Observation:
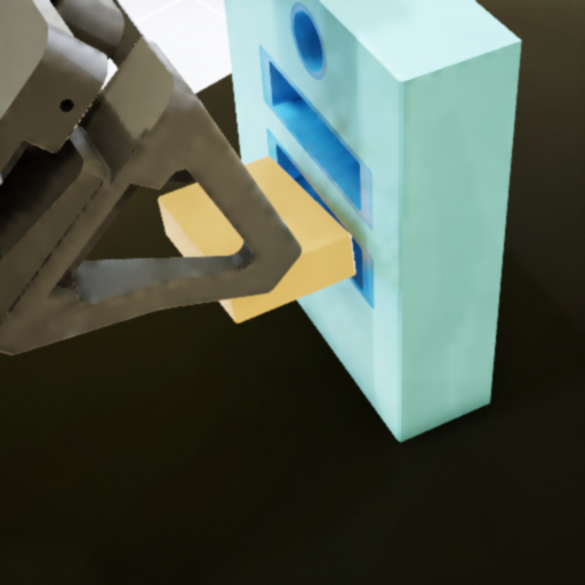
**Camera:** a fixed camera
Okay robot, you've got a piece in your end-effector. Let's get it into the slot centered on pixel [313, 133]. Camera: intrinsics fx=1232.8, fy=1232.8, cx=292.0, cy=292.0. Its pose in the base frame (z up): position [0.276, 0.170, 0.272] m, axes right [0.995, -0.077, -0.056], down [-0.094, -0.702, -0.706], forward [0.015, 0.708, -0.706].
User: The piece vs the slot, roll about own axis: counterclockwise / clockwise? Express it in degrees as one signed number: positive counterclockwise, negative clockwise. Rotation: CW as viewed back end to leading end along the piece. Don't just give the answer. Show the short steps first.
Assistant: Across its leading end, its midline runs from (308,192) to (314,232)
Matched to the slot, that would run from (310,193) to (312,230)
So it's rolled about 9° counterclockwise
So: 9
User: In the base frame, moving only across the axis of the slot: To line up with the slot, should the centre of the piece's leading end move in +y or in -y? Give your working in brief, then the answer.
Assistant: Move down in the image ≈ -19.1 mm, along [0.25, -0.62, -0.74]
Move away from the camera ≈ -11.3 mm, along [-0.28, 0.69, -0.67]
y: -19.1 × -0.62 + -11.3 × 0.69 = 4.0 mm
So: +y
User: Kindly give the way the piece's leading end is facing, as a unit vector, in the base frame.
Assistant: [0.92, 0.39, 0.01]
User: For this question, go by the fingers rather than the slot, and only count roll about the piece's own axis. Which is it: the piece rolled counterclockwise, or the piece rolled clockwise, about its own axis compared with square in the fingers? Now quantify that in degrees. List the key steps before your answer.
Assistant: Across its leading end, its midline runs from (308,192) to (314,232)
Square in the fingers, that would run from (309,193) to (312,230)
So it's rolled about 8° counterclockwise
So: 8 degrees counterclockwise
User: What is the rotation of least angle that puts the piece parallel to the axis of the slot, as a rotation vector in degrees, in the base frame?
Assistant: [0, 1, -1]
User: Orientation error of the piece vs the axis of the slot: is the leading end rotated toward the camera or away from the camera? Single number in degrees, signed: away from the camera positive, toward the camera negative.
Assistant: 0
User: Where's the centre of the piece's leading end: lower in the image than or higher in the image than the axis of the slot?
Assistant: lower
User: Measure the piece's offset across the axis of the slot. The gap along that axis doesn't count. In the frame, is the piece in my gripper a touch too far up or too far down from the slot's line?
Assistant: down
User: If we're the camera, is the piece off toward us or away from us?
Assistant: away from us
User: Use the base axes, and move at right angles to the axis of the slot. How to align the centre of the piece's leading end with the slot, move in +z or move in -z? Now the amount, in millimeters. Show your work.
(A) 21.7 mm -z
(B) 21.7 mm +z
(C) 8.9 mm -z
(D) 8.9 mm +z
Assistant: Move down in the image ≈ -19.1 mm, along [0.25, -0.62, -0.74]
Move away from the camera ≈ -11.3 mm, along [-0.28, 0.69, -0.67]
z: -19.1 × -0.74 + -11.3 × -0.67 = 21.7 mm
So: B
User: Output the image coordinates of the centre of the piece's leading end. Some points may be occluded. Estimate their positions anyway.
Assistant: (311,212)
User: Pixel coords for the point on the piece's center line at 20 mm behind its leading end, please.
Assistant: (243,238)
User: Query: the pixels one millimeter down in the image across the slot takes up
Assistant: 3.9
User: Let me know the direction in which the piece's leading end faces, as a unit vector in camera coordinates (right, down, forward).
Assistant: [0.89, -0.36, 0.28]
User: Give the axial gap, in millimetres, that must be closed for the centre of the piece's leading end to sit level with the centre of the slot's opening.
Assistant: 3.9 mm
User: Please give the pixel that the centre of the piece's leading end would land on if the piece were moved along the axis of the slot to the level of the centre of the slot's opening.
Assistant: (324,207)
